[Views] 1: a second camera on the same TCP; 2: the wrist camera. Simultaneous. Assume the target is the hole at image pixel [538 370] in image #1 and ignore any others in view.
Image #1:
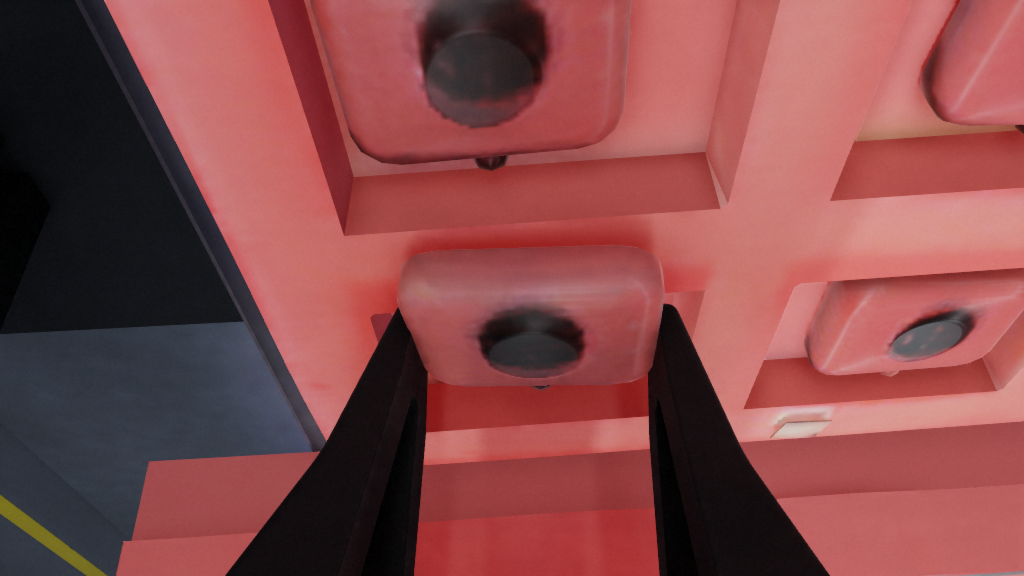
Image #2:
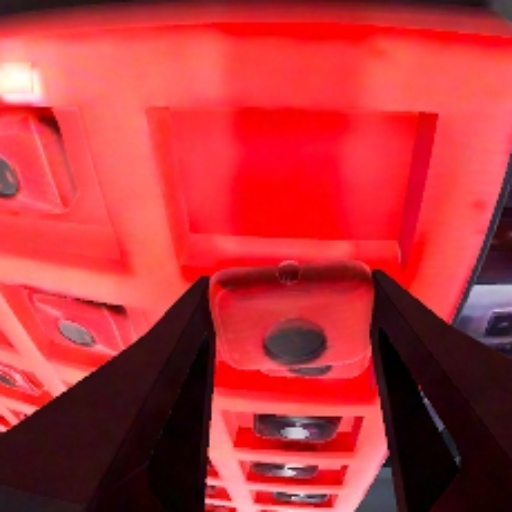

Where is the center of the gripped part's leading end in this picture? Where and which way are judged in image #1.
[534, 301]

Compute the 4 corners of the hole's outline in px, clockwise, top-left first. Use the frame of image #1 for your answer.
[368, 313], [706, 289], [672, 414], [405, 433]

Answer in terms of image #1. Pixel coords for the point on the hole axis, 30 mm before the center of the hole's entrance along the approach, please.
[552, 510]

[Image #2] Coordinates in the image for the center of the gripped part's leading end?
[292, 309]

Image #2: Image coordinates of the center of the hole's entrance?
[289, 201]

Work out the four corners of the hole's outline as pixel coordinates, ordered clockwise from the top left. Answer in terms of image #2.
[143, 105], [439, 111], [405, 274], [177, 265]

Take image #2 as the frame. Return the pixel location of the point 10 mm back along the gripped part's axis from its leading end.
[294, 337]

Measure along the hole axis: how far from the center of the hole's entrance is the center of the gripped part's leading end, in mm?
5.9 mm

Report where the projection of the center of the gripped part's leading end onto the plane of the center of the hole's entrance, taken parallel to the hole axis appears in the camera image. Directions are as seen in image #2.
[293, 292]

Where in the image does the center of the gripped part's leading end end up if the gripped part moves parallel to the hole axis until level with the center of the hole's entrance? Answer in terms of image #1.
[531, 273]

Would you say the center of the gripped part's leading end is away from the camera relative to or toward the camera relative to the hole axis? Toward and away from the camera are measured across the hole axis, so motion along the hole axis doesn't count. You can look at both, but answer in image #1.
toward

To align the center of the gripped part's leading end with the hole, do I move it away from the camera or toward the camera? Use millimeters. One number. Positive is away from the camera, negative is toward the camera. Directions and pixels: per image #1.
32.2

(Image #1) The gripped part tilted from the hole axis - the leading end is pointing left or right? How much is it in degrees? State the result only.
right, 5.7 deg

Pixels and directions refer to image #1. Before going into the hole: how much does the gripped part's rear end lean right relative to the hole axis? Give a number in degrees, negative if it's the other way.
-5.7

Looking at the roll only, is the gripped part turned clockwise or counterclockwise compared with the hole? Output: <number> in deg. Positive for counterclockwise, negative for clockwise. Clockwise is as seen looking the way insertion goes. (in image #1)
3.6

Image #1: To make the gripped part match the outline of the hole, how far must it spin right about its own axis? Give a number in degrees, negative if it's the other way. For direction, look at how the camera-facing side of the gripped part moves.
3.6

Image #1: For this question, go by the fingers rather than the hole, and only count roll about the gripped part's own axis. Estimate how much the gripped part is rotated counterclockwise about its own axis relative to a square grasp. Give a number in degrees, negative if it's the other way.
2.6

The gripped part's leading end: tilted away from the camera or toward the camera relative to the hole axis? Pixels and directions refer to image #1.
toward

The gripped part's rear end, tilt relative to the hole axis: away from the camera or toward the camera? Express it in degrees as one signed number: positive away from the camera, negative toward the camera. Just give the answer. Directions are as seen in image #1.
5.2

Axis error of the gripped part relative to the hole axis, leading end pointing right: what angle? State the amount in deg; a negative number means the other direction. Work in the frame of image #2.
-5.1

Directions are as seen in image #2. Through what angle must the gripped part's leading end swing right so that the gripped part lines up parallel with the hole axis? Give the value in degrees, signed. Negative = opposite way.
5.1

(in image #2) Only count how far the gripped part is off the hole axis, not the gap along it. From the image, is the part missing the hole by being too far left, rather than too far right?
No

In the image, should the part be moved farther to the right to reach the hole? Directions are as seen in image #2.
No
